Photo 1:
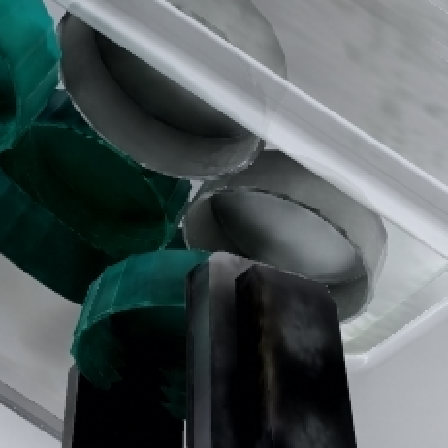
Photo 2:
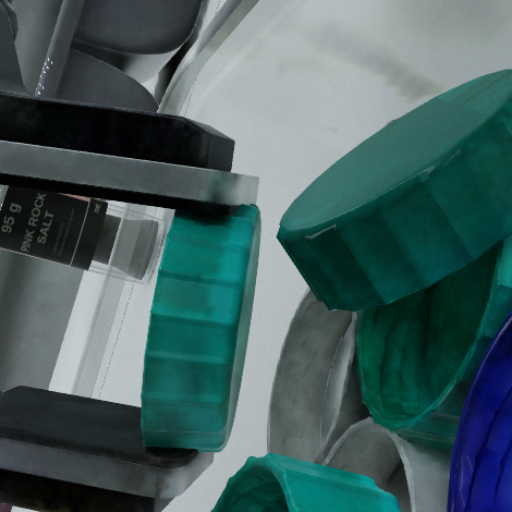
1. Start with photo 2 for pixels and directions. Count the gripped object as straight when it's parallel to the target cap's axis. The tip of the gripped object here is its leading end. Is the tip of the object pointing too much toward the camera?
Yes

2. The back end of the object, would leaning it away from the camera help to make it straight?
No

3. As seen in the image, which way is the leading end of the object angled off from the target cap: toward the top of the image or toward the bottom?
top

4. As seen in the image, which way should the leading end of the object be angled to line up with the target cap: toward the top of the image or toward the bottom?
bottom

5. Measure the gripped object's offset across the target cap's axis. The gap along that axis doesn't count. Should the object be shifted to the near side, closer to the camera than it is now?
No

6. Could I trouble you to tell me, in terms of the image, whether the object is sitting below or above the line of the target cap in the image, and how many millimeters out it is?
Above, 5 mm
